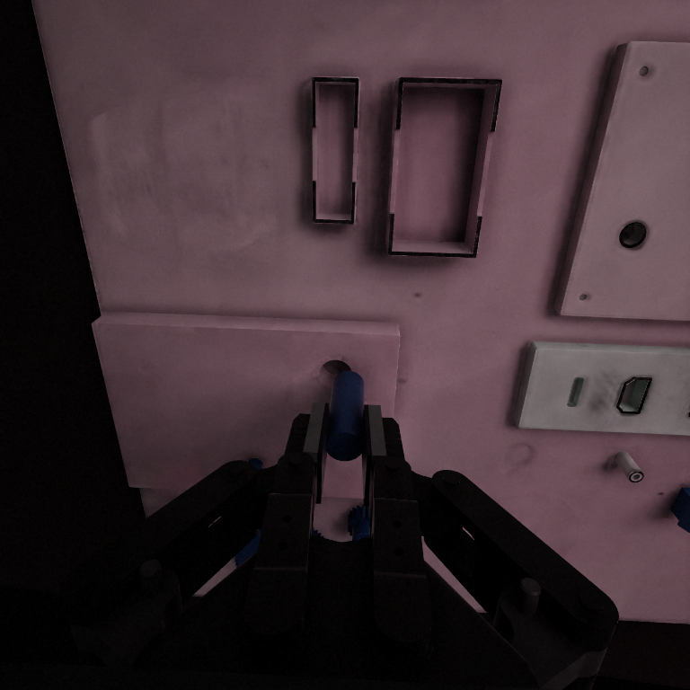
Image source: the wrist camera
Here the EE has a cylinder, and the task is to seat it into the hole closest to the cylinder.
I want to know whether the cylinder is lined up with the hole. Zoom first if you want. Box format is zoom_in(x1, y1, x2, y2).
zoom_in(270, 330, 420, 480)
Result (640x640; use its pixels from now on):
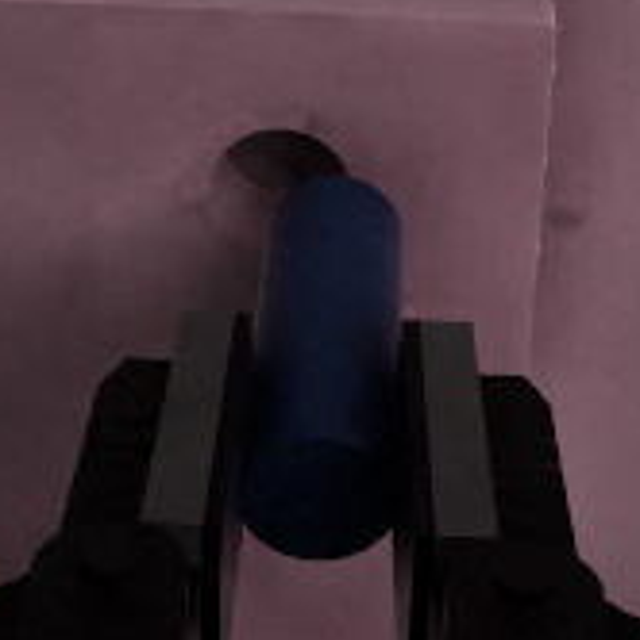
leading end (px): [335, 231]
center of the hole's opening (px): [280, 192]
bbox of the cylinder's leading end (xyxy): [267, 172, 403, 288]
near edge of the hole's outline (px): [285, 130]
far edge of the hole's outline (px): [274, 251]
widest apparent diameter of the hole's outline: 139 px
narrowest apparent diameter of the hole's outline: 120 px
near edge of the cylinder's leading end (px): [341, 172]
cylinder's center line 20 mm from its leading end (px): [329, 327]
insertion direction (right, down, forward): [0.04, -0.43, 0.90]
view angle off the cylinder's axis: 30°
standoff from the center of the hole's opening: 5.3 mm
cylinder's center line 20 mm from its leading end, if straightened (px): [328, 328]
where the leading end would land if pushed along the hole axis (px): [337, 207]
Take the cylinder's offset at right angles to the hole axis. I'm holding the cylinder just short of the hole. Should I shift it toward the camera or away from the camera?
I should shift it toward the camera.
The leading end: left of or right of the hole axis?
right
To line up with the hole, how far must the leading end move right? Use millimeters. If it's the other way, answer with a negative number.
-6.7
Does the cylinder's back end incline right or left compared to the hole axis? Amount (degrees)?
0°
